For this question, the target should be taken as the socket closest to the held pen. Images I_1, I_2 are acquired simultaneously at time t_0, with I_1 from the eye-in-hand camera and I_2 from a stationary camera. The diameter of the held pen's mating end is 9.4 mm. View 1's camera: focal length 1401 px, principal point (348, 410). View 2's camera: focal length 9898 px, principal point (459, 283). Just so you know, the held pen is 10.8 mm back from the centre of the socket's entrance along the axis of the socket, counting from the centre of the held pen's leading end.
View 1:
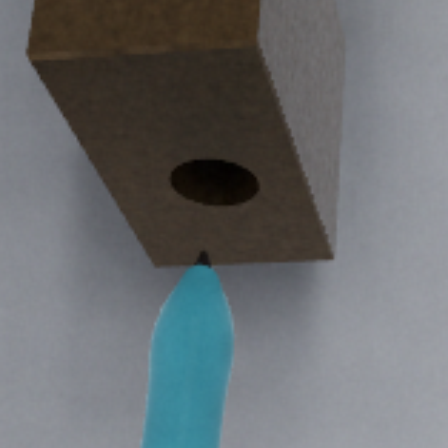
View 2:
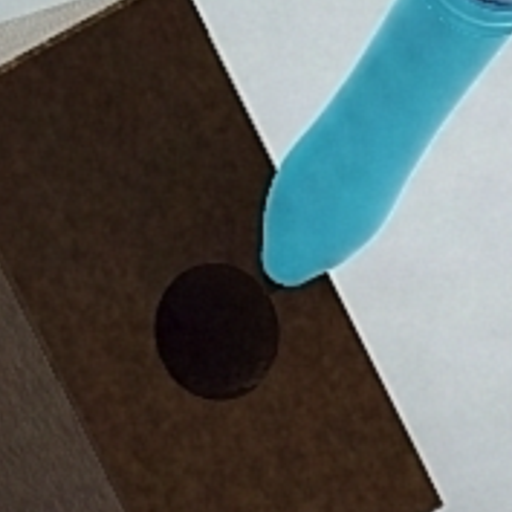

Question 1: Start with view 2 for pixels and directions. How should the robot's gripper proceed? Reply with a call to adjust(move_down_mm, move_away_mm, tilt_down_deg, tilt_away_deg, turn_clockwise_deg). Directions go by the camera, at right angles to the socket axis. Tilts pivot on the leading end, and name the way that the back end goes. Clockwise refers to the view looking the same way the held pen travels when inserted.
adjust(2.1, 0.4, 23, 0, 0)
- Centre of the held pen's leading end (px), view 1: (204, 251)
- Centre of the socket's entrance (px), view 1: (214, 183)
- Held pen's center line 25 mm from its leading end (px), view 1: (186, 396)
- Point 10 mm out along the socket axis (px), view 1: (208, 253)
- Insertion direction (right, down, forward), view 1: [0.04, -0.93, 0.37]
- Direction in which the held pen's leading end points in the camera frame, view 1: [0.01, -0.71, 0.70]
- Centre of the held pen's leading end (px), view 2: (266, 293)
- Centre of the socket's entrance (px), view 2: (217, 331)
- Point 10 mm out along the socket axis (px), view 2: (271, 319)
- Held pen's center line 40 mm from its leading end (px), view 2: (429, 49)
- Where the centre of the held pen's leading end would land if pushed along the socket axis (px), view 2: (207, 307)
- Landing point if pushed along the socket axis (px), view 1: (211, 174)
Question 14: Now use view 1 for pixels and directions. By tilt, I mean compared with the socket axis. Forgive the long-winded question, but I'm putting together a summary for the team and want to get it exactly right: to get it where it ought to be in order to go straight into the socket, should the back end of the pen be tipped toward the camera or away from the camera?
Away
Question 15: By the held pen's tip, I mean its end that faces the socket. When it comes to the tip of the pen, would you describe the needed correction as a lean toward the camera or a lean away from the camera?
Toward
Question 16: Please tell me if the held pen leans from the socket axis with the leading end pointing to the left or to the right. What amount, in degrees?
Right, 1°
